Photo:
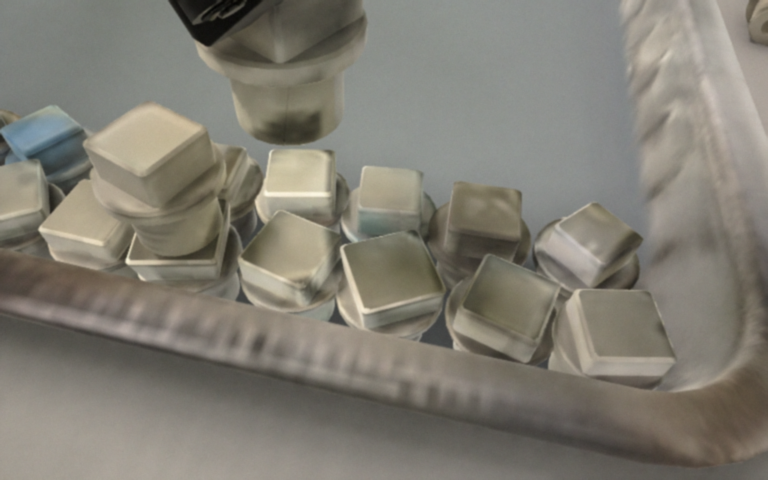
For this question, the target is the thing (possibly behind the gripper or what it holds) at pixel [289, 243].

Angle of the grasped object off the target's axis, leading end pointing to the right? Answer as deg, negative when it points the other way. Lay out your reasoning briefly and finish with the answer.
Leading end at (291, 114)
20 mm back along its center line: (280, 11)
If it were straight, that would be at (279, 9)
The difference has a component of 0.3 px to the right
At about 6.46 px/mm, that's 0.3 / 6.46 = 0.0 mm
Its rear end leans asin(0.0 / 20) = 0° that way
So: 0
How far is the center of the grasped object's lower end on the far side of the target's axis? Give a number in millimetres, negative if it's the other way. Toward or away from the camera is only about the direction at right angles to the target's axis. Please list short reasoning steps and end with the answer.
Leading end at (291, 114), target at (289, 243)
Gap along the axis ≈ 36.7 mm
Pushed straight on, it lands at (306, 240)
Its miss has a component of 0.5 px further from the camera
Scale that way ≈ 3.2 px/mm
Offset = 0.5 / 3.2 = 0.2 mm
So: 0.2
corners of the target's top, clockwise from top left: (278, 205), (342, 231), (302, 286), (234, 256)
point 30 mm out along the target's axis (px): (274, 145)
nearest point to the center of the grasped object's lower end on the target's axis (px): (270, 116)
